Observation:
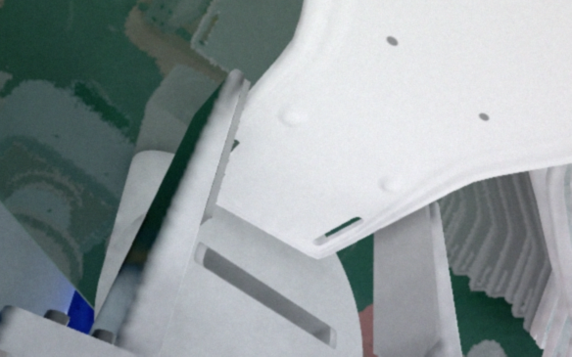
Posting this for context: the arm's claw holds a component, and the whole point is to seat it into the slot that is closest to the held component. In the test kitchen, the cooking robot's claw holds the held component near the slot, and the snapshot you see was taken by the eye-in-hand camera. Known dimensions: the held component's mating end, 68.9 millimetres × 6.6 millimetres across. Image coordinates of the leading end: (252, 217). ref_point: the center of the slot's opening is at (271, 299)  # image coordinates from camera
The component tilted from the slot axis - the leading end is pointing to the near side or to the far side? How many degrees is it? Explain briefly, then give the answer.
If it were straight, the component would be seen about 50° from end-on
It's seen about 45° from end-on
Its rear end leans 50 - 45 = 5° to the near side, so its leading end points to the far side
=> far side, 5 deg
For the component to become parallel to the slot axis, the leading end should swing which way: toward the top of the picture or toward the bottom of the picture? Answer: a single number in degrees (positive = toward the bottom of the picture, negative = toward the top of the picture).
-4
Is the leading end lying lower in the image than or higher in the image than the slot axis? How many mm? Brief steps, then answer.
Leading end at (252, 217), slot at (271, 299)
Gap along the axis ≈ 15.4 mm
Pushed straight in, it lands at (226, 232)
Its miss has a component of 79.5 px toward the top of the picture
Scale that way ≈ 2.55 px/mm
Offset = 79.5 / 2.55 = 31.2 mm
=> higher, 31.2 mm
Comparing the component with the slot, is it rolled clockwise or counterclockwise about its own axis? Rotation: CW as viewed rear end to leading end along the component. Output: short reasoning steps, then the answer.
Across its leading end, its midline runs from (179, 176) to (316, 254)
Matched to the slot, that would run from (180, 174) to (316, 256)
So it's rolled about 2° counterclockwise
=> counterclockwise
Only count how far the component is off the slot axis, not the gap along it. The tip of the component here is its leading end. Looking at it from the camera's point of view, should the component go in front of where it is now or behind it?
behind
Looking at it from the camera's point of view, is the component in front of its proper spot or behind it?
front
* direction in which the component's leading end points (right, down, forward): [-0.58, 0.50, 0.64]
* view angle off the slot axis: 48 deg
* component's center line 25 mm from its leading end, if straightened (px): (300, 190)
